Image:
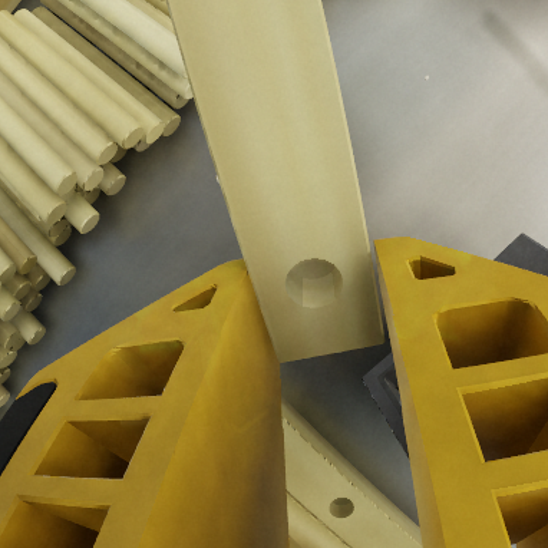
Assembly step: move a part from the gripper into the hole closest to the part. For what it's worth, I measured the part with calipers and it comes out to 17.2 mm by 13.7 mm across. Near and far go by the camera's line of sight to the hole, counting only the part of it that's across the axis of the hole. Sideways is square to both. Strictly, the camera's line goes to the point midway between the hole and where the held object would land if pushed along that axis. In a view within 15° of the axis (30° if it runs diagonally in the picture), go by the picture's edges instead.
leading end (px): [329, 328]
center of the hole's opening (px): [423, 370]
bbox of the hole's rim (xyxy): [382, 328, 468, 416]
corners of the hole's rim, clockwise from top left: [382, 376], [437, 328], [468, 363], [407, 416]
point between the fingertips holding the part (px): [317, 270]
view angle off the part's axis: 53 deg
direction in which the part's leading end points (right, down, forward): [0.21, 0.81, 0.54]
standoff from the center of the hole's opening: 38.2 mm
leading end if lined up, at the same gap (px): [327, 277]
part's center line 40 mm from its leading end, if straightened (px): [144, 166]
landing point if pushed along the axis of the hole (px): [432, 417]
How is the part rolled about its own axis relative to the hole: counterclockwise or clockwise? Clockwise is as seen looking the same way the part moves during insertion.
clockwise
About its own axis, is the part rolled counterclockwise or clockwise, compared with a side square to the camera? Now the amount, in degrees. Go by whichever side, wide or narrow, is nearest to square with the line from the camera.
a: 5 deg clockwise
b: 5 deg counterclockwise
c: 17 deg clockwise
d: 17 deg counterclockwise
a
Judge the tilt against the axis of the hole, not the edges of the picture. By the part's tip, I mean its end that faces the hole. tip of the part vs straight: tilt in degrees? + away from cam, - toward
+4°
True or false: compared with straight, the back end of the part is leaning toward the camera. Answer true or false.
true
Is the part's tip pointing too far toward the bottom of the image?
Yes
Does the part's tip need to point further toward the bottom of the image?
No
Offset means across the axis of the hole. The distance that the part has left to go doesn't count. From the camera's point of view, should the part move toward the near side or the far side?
Toward the far side.
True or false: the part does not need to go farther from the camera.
False
